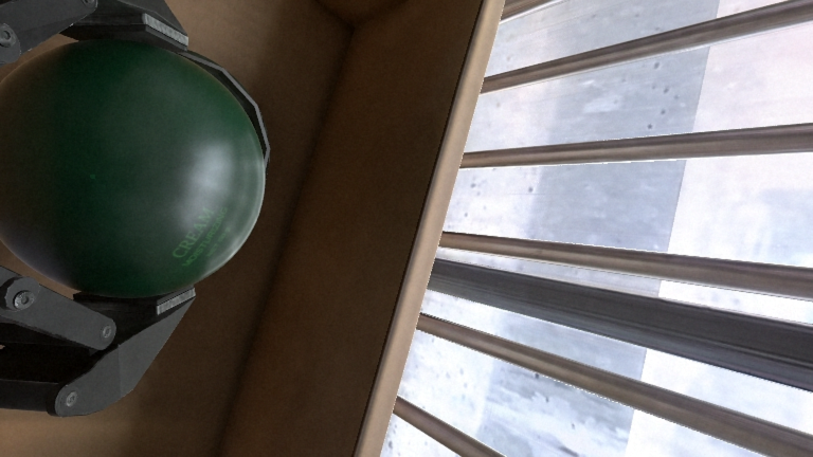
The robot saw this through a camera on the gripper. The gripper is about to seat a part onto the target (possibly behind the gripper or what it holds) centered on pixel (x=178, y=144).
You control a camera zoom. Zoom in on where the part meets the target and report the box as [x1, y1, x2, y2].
[0, 0, 420, 420]
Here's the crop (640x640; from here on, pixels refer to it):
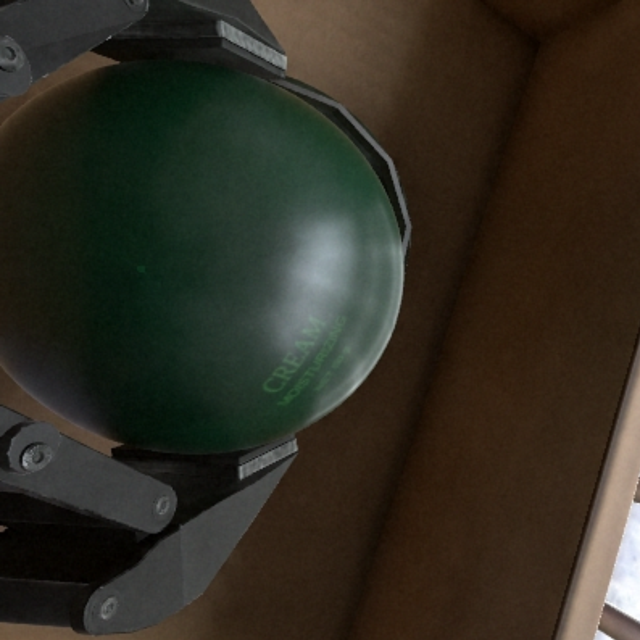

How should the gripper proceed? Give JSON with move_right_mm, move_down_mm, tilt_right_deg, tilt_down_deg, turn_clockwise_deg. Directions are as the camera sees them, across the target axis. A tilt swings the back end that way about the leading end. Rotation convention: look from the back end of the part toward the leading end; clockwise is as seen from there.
{"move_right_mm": 17.8, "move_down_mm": -11.7, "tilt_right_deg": 24, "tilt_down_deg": -3, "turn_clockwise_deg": 0}
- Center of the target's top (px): [271, 220]
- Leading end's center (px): [205, 264]
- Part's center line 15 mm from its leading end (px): [176, 265]
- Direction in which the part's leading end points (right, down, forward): [-0.23, -0.14, 0.96]
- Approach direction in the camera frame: [-0.61, -0.07, 0.79]

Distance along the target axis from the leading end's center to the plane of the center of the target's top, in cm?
Hard to tell when looking along the axis: about 2.50 to 4.50 cm. A look from the side would settle it.
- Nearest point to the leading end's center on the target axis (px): [299, 210]
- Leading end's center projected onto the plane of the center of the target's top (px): [189, 267]
